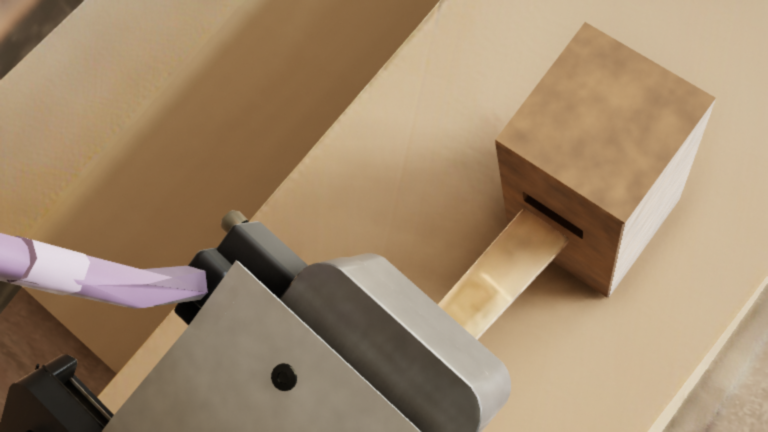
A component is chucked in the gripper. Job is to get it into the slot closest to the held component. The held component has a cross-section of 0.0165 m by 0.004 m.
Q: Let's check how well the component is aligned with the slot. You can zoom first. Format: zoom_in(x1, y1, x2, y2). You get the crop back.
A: zoom_in(450, 190, 650, 390)
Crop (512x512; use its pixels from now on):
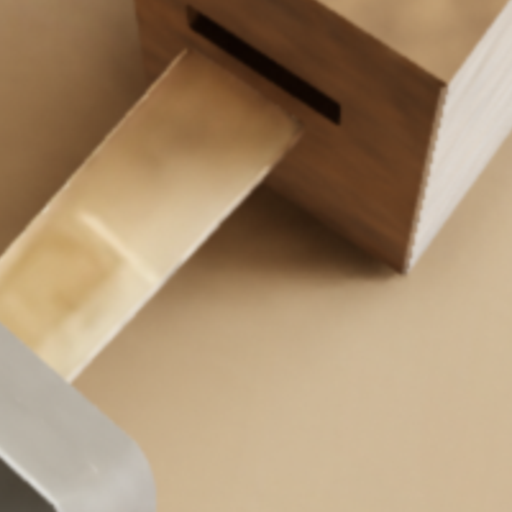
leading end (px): (252, 85)
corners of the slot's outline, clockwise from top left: (185, 2), (341, 104), (339, 127), (187, 26)
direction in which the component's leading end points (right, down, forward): [0.67, -0.73, 0.11]
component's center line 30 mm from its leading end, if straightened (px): (100, 291)
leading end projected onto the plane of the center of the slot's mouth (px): (263, 70)
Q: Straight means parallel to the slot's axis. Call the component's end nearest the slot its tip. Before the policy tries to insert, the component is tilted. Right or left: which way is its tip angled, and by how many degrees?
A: Right, 5 degrees
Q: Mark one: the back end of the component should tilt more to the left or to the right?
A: right
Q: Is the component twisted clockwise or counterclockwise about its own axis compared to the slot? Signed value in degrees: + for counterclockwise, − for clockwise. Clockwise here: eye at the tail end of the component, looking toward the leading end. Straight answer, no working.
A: -3
